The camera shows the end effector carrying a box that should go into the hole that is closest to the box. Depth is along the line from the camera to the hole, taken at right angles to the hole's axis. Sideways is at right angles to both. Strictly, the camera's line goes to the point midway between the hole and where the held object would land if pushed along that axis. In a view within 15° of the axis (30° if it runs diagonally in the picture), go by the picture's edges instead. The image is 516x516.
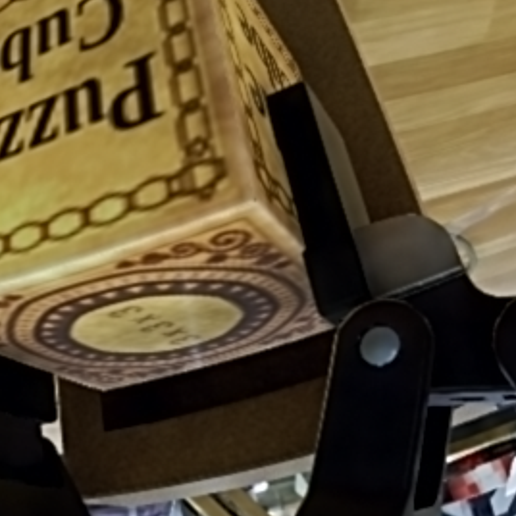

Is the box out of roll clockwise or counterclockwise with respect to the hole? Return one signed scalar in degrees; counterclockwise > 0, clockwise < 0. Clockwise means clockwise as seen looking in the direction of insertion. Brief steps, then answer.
Across its leading end, its midline runs from (91,264) to (333,178)
Matched to the hole, that would run from (91,265) to (332,177)
So it's rolled about 1° clockwise
So: -1
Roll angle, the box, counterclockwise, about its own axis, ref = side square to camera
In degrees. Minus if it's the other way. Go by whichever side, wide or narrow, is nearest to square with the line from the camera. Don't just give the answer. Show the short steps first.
Across its leading end, its midline runs from (91,264) to (333,178)
Square to the camera, that would run from (119,327) to (289,122)
So it's rolled about 36° clockwise
So: -36
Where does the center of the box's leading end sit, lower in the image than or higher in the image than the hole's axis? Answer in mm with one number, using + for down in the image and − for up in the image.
-7.8
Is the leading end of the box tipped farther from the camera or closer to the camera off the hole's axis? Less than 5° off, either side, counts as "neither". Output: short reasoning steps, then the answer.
Leading end at (205,226)
50 mm back along its center line: (71,113)
If it were straight, that would be at (69,110)
The difference has a component of 3.0 px closer to the camera
At about 4.19 px/mm, that's 3.0 / 4.19 = 0.7 mm
Its tail end leans asin(0.7 / 50) = 1° that way, so its leading end points farther from the camera
So: neither
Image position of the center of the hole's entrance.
(205,270)
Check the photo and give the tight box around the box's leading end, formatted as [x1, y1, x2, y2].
[83, 66, 373, 391]
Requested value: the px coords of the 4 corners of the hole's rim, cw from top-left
(83,195), (297,109), (372,360), (104,432)
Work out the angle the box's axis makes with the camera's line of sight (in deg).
33
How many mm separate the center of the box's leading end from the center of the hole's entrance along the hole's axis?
10.7 mm
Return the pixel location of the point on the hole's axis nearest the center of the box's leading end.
(182,254)
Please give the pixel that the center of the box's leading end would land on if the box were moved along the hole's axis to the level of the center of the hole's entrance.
(226,243)
